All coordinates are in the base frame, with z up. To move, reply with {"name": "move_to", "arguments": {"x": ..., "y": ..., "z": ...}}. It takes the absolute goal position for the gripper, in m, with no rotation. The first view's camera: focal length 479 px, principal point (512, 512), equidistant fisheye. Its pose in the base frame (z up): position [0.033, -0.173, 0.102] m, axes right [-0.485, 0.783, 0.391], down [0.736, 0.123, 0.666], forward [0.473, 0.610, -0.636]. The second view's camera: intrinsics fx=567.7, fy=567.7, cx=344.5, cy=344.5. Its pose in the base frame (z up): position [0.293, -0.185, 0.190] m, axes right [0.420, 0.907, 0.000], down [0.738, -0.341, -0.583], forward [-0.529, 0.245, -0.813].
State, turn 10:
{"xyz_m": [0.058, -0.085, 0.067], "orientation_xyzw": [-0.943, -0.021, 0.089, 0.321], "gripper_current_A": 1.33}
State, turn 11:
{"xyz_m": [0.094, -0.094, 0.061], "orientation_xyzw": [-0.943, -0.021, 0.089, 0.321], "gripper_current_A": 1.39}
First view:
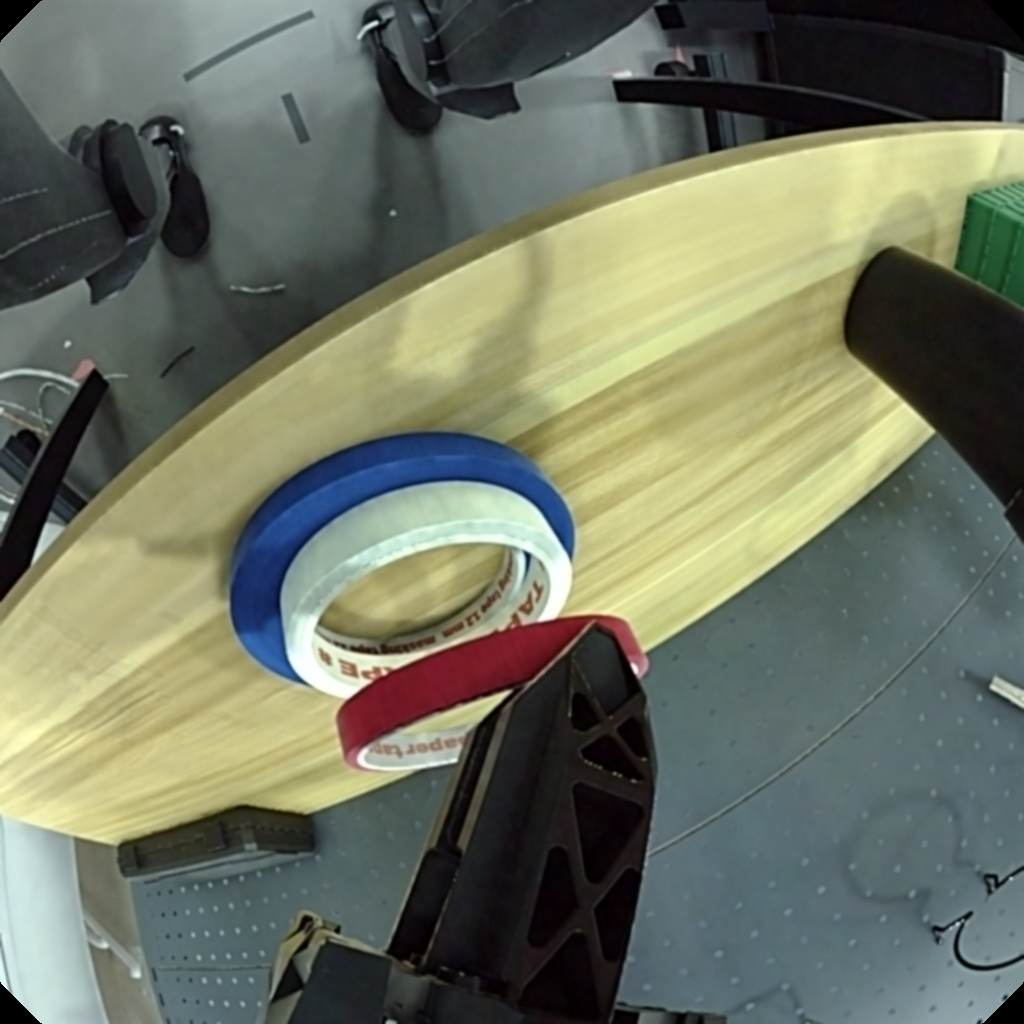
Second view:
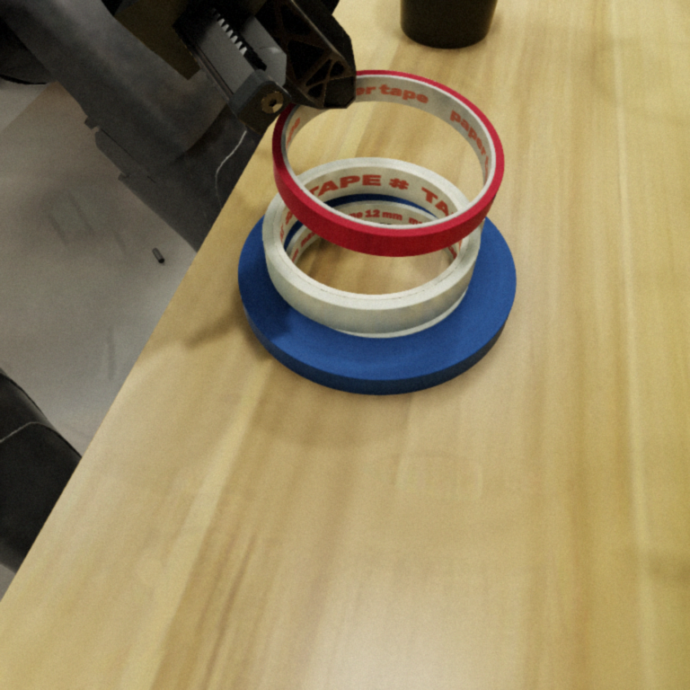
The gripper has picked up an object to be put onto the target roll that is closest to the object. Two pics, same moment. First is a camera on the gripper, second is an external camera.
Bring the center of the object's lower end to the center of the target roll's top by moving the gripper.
{"name": "move_to", "arguments": {"x": 0.098, "y": -0.099, "z": 0.038}}
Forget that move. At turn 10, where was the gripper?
[0.058, -0.085, 0.067]
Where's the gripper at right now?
[0.094, -0.094, 0.061]
